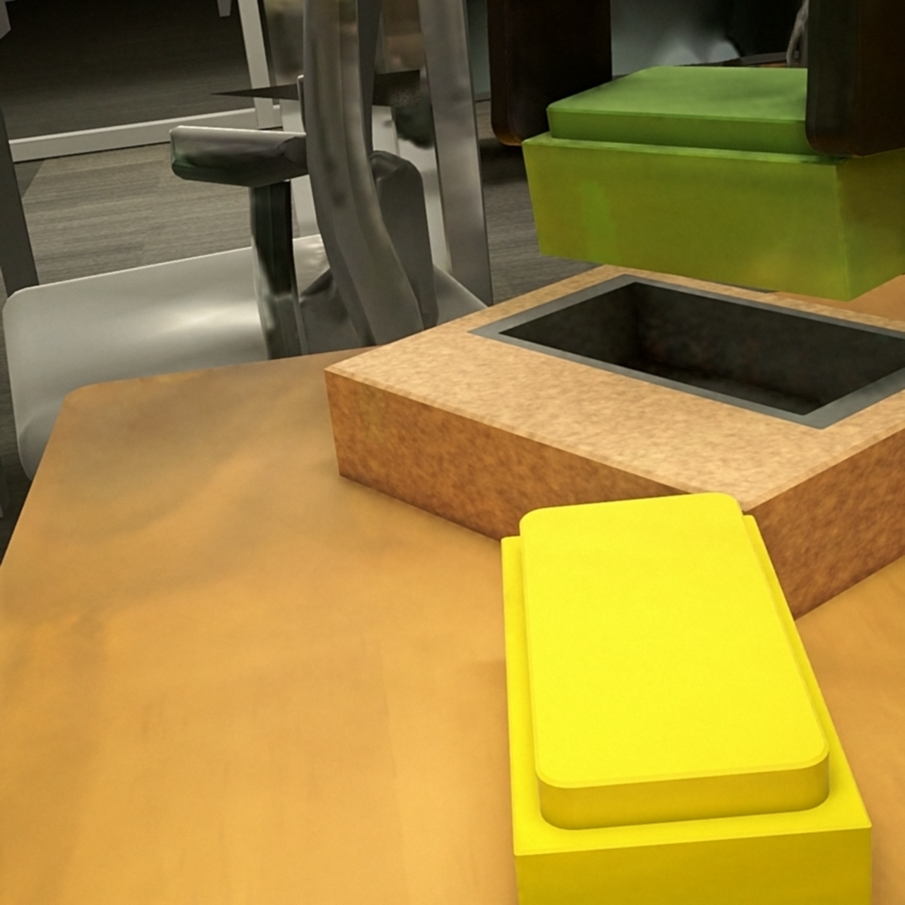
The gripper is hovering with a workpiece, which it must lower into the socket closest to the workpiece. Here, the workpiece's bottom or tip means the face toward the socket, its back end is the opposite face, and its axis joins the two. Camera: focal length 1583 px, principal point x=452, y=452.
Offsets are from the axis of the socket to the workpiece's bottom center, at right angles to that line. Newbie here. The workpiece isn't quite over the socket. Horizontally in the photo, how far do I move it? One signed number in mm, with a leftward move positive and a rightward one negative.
+7.0 mm
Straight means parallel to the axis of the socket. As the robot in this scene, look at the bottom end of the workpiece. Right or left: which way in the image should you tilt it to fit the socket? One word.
left
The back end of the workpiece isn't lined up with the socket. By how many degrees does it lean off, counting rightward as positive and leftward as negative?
-5°
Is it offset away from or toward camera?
Toward
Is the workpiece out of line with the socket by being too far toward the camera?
Yes
